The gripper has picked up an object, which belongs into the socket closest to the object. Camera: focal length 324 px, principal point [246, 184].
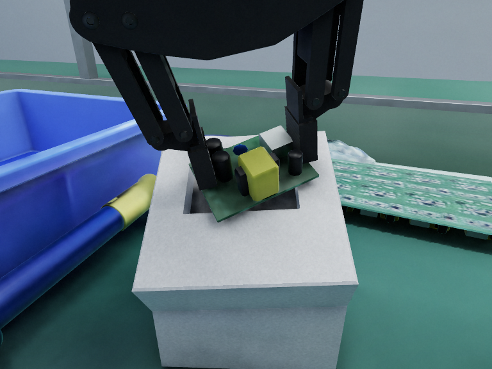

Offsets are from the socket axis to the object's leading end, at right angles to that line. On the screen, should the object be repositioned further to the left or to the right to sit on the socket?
It should be repositioned further to the left.
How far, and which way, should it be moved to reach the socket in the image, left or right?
5.0 mm left
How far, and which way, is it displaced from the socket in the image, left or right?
5.0 mm right
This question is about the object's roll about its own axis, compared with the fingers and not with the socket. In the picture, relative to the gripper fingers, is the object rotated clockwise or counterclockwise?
It's rotated counterclockwise.
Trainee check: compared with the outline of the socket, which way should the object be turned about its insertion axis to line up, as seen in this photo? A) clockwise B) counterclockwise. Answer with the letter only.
A
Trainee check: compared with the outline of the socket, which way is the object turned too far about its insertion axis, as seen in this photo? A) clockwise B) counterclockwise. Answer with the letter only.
B
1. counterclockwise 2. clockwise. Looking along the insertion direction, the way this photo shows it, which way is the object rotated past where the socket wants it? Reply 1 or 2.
1
